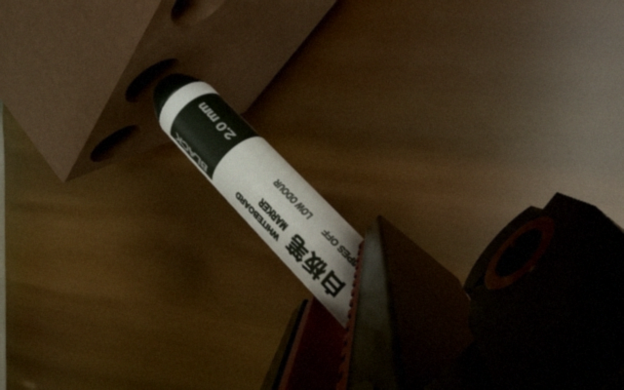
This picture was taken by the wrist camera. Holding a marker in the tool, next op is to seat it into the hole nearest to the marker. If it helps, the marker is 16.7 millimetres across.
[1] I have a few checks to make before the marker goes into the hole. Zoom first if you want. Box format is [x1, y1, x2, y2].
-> [40, 0, 320, 280]
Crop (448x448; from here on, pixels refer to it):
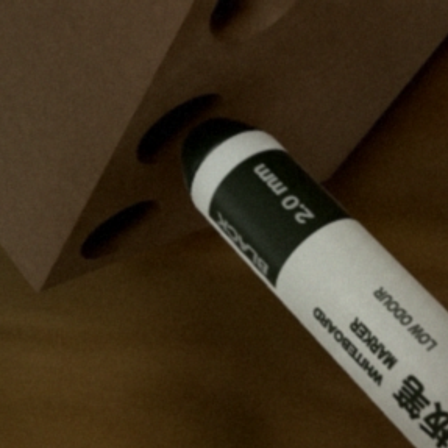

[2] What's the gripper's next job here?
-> Swing the marker's rear end 5° left and 16° away from the camera, pivoting on its leading end. Shift the marker 2 mm left. Then push it straight in.

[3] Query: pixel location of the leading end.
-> (206, 142)

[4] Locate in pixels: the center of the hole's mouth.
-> (182, 129)

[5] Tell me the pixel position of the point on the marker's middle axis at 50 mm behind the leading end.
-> (407, 352)

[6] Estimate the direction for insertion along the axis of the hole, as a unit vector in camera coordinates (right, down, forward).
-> [-0.61, -0.79, 0.07]

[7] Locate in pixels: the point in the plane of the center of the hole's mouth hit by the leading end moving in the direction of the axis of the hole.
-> (191, 123)
